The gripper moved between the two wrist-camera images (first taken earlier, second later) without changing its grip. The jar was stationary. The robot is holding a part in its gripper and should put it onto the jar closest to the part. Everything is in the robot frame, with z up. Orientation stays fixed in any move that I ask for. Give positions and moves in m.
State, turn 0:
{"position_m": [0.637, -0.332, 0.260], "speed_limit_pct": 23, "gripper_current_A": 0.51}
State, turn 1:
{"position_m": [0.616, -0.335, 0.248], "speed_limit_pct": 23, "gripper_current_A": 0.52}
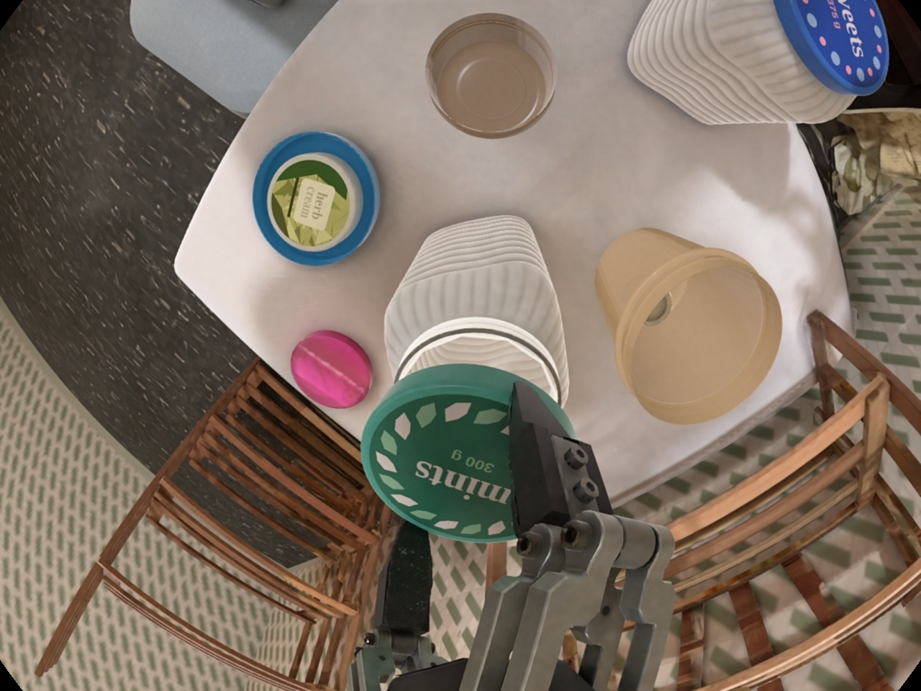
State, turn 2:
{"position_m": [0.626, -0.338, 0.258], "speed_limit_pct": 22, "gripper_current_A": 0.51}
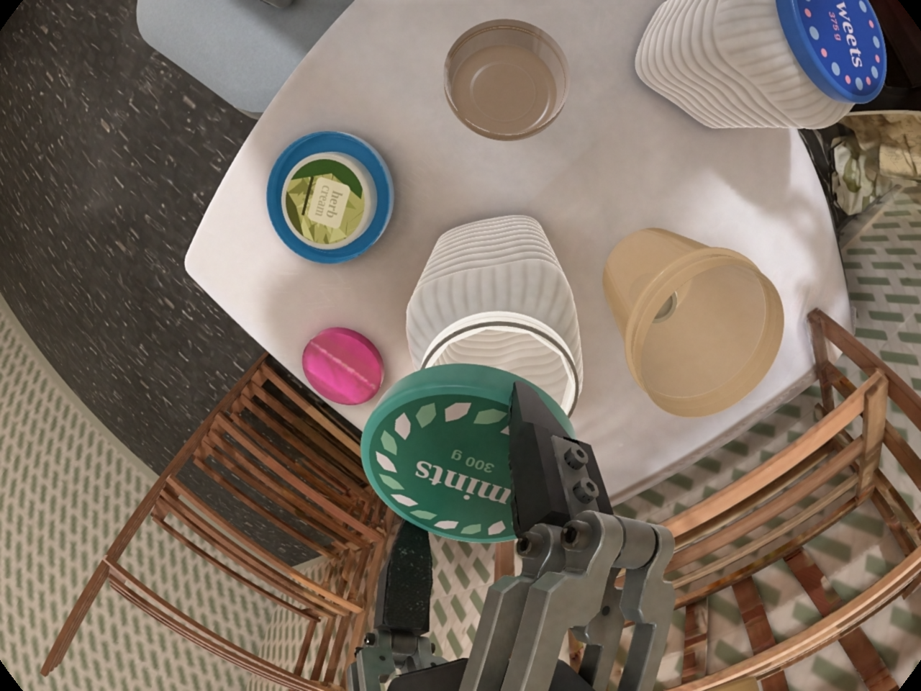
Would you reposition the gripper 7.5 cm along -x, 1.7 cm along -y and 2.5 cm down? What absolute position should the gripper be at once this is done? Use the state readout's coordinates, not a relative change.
[0.551, -0.355, 0.233]
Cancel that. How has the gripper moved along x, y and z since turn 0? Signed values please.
[-0.011, -0.006, -0.002]
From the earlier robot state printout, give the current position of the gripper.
[0.626, -0.338, 0.258]
